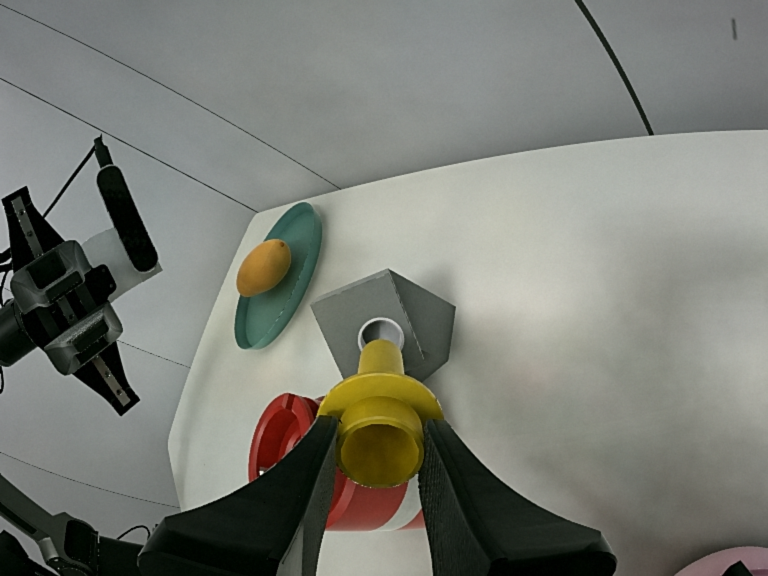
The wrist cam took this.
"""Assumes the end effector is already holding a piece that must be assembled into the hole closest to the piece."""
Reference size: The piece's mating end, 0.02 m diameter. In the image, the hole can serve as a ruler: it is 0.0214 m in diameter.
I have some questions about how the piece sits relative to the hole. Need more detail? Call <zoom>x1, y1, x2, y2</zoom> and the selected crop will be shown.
<zoom>300, 290, 460, 450</zoom>
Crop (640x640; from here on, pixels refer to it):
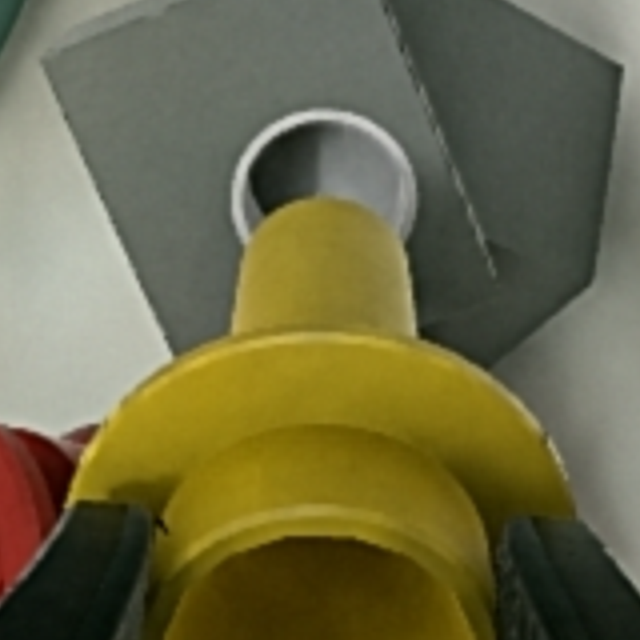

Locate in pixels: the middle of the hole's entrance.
(324, 200)

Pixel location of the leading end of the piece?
(324, 273)

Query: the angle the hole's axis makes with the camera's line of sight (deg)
15.5

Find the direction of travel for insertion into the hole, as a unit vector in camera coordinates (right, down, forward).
[0.00, -0.13, 0.99]

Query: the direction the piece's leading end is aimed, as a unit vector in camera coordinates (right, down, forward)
[0.00, -0.19, 0.98]

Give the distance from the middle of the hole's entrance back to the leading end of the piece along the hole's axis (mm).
17.0

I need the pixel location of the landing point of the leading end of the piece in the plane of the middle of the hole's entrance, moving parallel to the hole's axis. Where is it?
(325, 232)

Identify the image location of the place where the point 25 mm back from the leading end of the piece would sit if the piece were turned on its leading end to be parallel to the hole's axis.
(324, 348)

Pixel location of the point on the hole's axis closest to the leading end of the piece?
(323, 238)

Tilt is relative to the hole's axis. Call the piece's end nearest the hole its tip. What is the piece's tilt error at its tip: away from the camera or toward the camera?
The tip is off by 3.6° toward the camera.

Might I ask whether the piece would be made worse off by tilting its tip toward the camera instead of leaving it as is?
Yes

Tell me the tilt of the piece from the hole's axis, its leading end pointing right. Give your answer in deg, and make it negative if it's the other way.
0.1

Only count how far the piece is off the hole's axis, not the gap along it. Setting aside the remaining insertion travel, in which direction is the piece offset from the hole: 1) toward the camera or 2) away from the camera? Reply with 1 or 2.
2

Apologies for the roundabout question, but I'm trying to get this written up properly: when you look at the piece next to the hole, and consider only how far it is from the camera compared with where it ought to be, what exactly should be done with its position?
Move it closer to the camera
